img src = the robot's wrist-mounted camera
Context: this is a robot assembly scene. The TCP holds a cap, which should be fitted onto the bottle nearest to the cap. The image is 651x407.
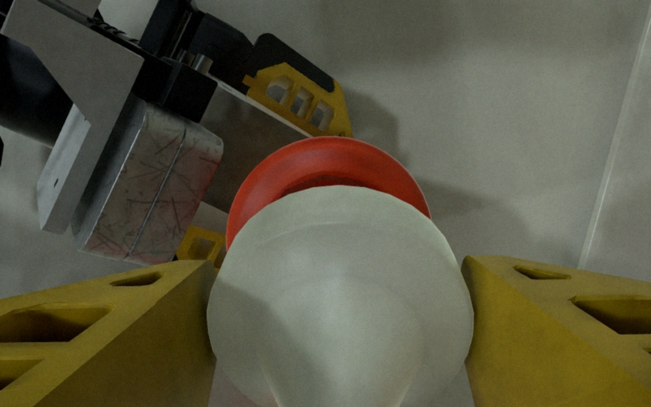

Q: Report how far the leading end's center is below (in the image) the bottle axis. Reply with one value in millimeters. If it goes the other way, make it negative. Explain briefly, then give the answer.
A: Leading end at (339, 289), bottle at (331, 250)
Gap along the axis ≈ 27.0 mm
Pushed straight on, it lands at (333, 258)
Its miss has a component of 8.0 px toward the bottom of the picture
Scale that way ≈ 4.29 px/mm
Offset = 8.0 / 4.29 = 1.9 mm
Answer: 1.9

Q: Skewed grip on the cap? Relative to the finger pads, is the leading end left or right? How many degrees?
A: right, 2°

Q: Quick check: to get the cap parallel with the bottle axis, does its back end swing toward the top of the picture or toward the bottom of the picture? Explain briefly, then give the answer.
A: Leading end at (339, 289)
20 mm back along its center line: (338, 378)
If it were straight, that would be at (347, 331)
The difference has a component of 50.4 px toward the bottom of the picture
At about 7.33 px/mm, that's 50.4 / 7.33 = 6.9 mm
Its back end leans asin(6.9 / 20) = 20° that way, so its leading end points toward the top of the picture
Answer: up

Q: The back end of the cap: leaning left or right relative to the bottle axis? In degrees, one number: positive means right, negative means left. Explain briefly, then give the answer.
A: Leading end at (339, 289)
20 mm back along its center line: (338, 378)
If it were straight, that would be at (347, 331)
The difference has a component of 8.6 px left
At about 7.56 px/mm, that's 8.6 / 7.56 = 1.1 mm
Its back end leans asin(1.1 / 20) = 3° that way, so its leading end points right
Answer: -3
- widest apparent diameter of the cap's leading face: 234 px
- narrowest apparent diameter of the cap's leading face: 194 px
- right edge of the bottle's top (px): (406, 249)
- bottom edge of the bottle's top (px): (331, 323)
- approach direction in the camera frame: [-0.02, -0.09, 1.00]
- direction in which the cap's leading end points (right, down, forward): [0.04, -0.42, 0.91]
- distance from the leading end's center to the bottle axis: 1.9 mm
